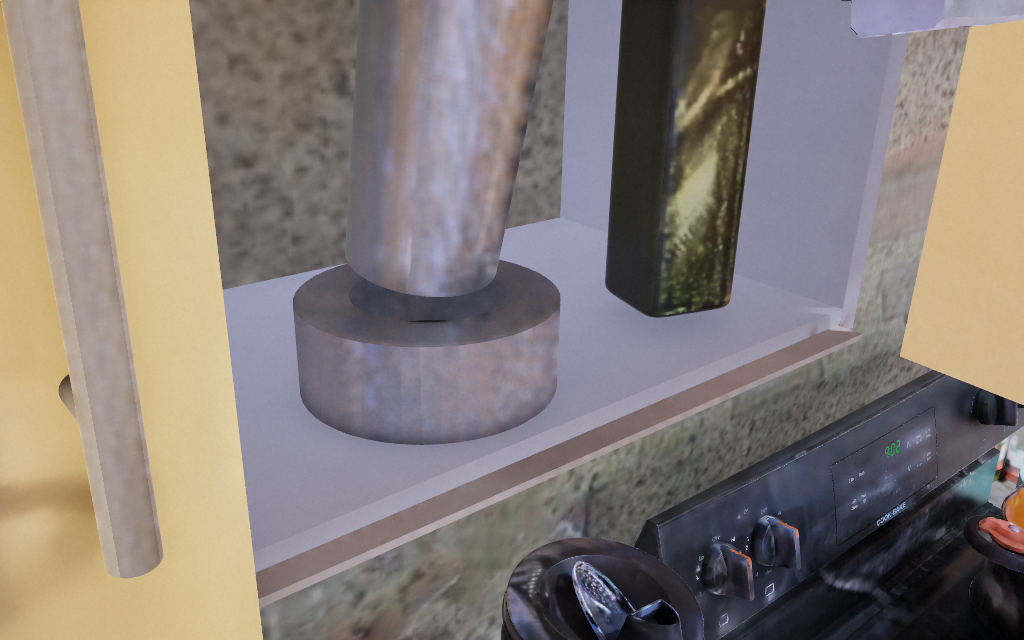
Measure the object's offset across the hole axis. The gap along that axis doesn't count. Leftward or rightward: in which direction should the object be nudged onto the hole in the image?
Rightward
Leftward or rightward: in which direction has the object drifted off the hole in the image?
Leftward
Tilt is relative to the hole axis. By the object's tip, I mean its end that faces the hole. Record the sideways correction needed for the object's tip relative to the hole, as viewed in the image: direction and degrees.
Right, 8°
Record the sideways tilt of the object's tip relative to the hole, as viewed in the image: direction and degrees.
Left, 8°
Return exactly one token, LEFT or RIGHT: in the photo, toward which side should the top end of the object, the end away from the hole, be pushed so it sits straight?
LEFT
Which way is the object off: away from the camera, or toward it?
away
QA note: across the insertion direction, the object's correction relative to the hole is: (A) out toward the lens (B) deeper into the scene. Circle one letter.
A
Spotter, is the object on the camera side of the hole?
No
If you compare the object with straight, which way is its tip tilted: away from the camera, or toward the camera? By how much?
Away from the camera, 8 degrees
